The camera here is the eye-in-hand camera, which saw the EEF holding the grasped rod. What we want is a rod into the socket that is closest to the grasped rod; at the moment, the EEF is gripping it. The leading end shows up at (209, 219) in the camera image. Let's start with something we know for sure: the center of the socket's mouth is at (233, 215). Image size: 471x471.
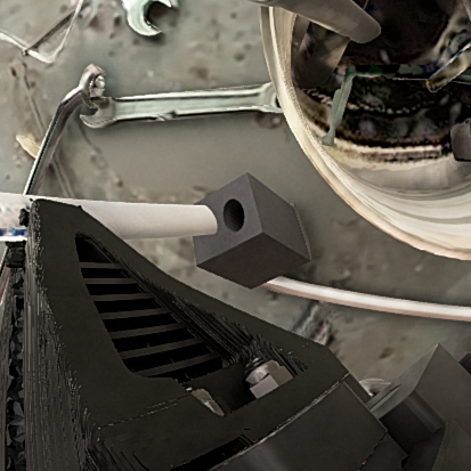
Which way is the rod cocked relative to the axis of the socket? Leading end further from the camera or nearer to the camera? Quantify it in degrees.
17° further
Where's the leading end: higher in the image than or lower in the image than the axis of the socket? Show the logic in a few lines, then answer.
Leading end at (209, 219), socket at (233, 215)
Gap along the axis ≈ 13.8 mm
Pushed straight in, it lands at (228, 230)
Its miss has a component of 16.0 px toward the bottom of the picture
Scale that way ≈ 2.32 px/mm
Offset = 16.0 / 2.32 = 6.9 mm
Answer: Lower
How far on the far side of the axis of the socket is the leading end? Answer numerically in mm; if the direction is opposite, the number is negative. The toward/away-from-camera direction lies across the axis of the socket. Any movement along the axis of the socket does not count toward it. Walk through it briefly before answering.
Leading end at (209, 219), socket at (233, 215)
Gap along the axis ≈ 13.8 mm
Pushed straight in, it lands at (228, 230)
Its miss has a component of 4.3 px nearer to the camera
Scale that way ≈ 1.71 px/mm
Offset = 4.3 / 1.71 = 2.5 mm
Answer: -2.5
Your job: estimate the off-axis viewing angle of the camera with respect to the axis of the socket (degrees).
43
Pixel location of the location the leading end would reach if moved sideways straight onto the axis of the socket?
(214, 203)
